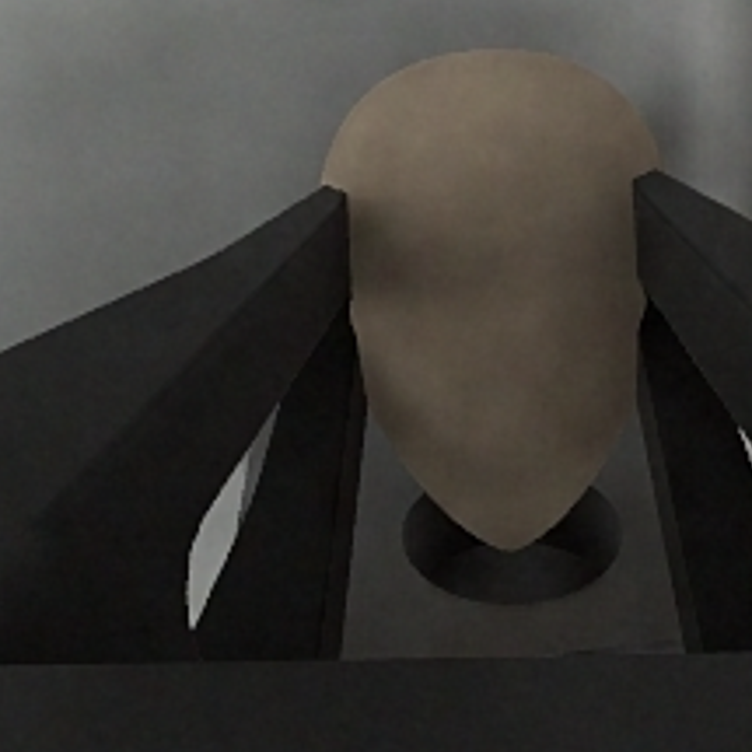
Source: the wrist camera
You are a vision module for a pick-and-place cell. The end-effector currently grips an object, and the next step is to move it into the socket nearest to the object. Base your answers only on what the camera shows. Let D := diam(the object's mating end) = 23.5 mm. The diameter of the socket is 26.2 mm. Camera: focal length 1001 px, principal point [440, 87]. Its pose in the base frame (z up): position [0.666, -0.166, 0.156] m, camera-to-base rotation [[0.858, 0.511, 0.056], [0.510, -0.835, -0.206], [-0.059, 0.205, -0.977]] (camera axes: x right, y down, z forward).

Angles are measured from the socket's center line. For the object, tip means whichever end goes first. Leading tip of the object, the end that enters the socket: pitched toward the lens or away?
Toward the lens

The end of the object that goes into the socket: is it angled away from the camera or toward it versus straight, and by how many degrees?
Toward the camera, 11°

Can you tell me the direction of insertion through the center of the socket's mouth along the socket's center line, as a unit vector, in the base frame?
[0.56, -0.83, 0.00]

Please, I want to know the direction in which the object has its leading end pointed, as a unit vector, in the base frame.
[0.56, -0.81, 0.19]

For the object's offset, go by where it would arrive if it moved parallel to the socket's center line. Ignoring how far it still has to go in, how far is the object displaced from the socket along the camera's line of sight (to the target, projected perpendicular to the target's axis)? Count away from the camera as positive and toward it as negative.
-5.6 mm

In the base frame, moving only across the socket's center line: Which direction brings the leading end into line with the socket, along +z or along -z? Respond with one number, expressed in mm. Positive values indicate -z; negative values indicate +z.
5.6

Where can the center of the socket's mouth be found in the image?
[511, 527]

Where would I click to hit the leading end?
[510, 549]

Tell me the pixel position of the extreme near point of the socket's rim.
[514, 605]

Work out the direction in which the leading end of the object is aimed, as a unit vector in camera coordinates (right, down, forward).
[0.05, 1.00, 0.02]

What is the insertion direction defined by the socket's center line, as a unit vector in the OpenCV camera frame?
[0.05, 0.98, 0.20]

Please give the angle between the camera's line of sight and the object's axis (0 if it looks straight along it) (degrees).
64 deg

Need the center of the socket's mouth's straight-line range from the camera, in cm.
13.1 cm

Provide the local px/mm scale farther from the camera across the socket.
5.3

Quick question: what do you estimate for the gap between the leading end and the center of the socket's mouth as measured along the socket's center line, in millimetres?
1.1 mm

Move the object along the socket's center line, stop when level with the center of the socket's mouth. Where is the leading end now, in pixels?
[510, 558]
